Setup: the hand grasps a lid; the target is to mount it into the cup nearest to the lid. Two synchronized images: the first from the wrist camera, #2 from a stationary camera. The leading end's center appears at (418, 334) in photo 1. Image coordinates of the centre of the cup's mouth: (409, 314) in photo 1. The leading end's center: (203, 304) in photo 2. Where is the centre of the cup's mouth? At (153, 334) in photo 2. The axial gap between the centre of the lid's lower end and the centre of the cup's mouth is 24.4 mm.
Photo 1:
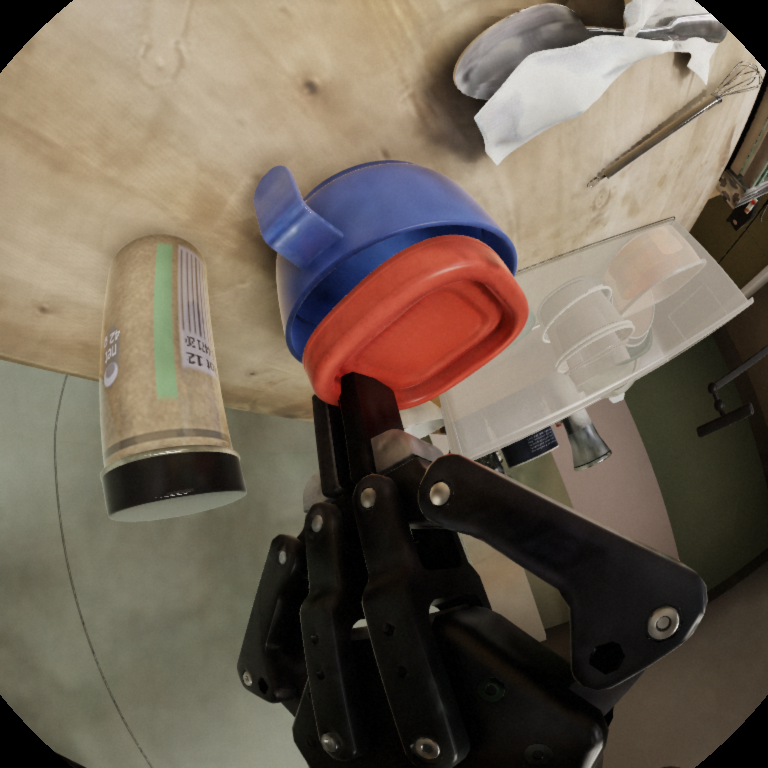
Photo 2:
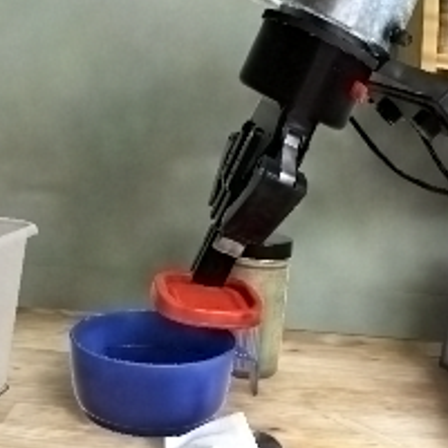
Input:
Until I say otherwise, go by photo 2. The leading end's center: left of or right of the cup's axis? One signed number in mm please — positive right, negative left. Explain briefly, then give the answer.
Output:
Leading end at (203, 304), cup at (153, 334)
Gap along the axis ≈ 24.4 mm
Pushed straight in, it lands at (200, 340)
Its miss has a component of 47.9 px right
Scale that way ≈ 1.57 px/mm
Offset = 47.9 / 1.57 = 30.5 mm
Answer: +30.5
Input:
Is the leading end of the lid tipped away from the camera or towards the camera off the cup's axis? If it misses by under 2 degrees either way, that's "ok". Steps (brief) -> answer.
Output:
If it were straight, the lid would be seen about 73° from end-on
It's seen about 69° from end-on
Its tail end leans 73 - 69 = 4° towards the camera, so its leading end points away from the camera
Answer: away
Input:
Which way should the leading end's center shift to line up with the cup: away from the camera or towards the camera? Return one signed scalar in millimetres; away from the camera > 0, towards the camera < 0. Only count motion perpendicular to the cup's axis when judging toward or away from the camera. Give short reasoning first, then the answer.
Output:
Photo 2: leading end at (203, 304), cup at (153, 334)
Photo 1: leading end at (418, 334), cup at (409, 314)
Let g be the gap along the axis, d the offset away from photo 2's camera, and s the offset to the right in photo 2
s ≈ 30.6 mm
In photo 2 it looks 20.7 mm out along the axis: 0.94 g + 0.33 d - 0.01 s = 20.7
In photo 1 it looks -0.1 mm across the axis (right is positive): -0.98 d - 0.2 s = -0.1
Solving: g = 24.5 mm, d = -6.1 mm
Answer: +6.1
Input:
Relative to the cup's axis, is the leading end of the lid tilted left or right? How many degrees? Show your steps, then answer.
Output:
Leading end at (203, 304)
10 mm back along its center line: (205, 289)
If it were straight, that would be at (204, 288)
The difference has a component of 1.5 px right
At about 1.61 px/mm, that's 1.5 / 1.61 = 0.9 mm
Its tail end leans asin(0.9 / 10) = 5° that way, so its leading end points left
Answer: 5 degrees left
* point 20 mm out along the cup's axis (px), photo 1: (426, 353)
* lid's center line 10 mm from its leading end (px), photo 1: (431, 359)
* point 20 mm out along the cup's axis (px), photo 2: (154, 304)
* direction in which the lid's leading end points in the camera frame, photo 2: [-0.12, 0.91, 0.39]
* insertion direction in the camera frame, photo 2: [-0.03, 0.95, 0.30]
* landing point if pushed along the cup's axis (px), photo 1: (391, 277)
